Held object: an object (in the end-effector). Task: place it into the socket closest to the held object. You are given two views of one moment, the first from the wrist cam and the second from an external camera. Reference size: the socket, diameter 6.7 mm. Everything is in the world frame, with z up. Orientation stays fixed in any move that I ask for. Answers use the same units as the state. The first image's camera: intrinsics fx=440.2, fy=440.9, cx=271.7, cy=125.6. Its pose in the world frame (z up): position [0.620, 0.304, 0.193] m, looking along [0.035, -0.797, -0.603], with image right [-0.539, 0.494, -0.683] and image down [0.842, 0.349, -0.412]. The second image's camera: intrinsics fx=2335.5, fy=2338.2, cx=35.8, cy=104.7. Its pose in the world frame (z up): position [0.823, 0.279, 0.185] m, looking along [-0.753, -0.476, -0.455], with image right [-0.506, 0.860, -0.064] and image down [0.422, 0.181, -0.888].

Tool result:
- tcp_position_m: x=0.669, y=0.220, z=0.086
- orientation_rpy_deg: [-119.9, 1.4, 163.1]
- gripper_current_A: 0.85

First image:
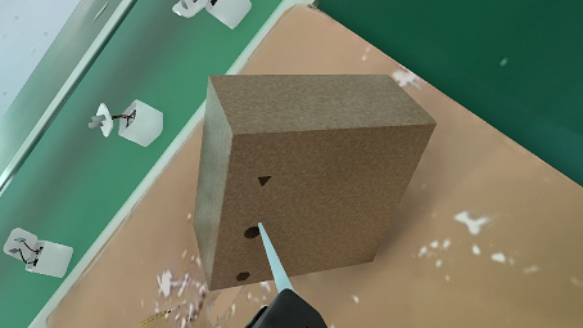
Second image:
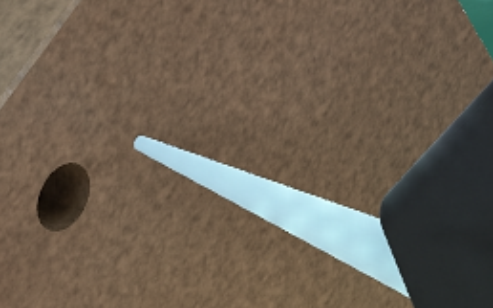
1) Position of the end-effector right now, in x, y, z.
x=0.669, y=0.220, z=0.086
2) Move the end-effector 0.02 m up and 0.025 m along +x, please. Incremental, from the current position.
x=0.025, y=0.000, z=0.020
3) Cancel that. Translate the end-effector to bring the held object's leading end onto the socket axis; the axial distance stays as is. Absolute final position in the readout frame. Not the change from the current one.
x=0.676, y=0.218, z=0.082
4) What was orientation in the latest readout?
[-119.9, 1.4, 163.1]
